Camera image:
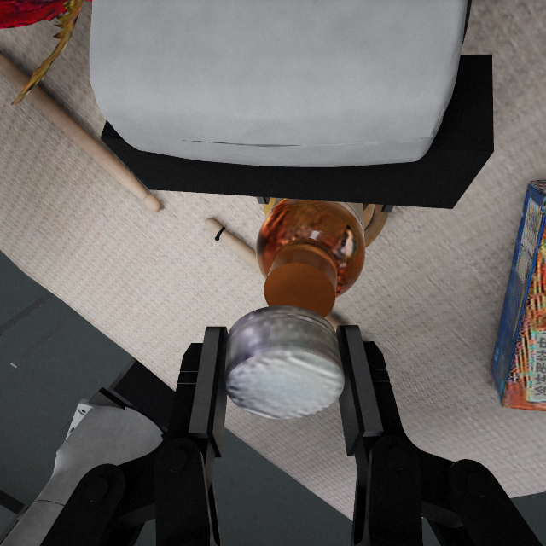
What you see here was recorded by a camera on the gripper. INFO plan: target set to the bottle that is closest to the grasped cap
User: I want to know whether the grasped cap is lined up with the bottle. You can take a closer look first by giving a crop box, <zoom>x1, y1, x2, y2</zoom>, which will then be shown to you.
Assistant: <zoom>170, 210, 380, 420</zoom>
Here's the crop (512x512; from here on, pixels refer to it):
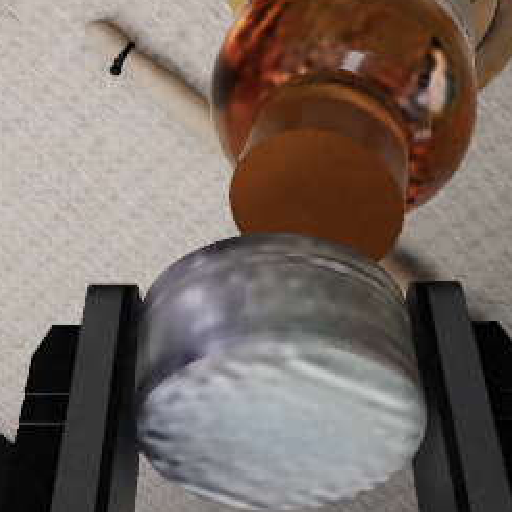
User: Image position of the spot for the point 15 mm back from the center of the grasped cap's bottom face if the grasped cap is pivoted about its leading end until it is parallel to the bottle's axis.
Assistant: [250, 401]
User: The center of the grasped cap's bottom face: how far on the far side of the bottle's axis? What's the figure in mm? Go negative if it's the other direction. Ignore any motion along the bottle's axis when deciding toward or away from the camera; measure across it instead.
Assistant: -3.4
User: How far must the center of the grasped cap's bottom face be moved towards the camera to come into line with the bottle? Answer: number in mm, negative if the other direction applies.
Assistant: -3.4
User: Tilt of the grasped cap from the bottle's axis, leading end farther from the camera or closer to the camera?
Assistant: closer
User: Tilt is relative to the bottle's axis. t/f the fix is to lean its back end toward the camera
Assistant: true
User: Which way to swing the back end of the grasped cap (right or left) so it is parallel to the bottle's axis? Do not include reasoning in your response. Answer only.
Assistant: left
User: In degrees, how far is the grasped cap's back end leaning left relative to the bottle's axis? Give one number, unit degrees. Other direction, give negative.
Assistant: -15
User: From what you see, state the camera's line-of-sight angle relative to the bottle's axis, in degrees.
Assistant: 35°
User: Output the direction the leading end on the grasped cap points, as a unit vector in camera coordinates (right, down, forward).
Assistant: [-0.01, -0.62, 0.78]
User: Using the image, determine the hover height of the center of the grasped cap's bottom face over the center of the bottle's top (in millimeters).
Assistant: 38.7 mm
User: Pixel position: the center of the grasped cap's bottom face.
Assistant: [273, 328]
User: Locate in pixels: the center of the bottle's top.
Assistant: [314, 207]
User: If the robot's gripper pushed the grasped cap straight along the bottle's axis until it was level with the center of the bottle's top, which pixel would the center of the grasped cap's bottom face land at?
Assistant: [314, 192]
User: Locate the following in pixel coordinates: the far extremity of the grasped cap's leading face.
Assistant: [246, 407]
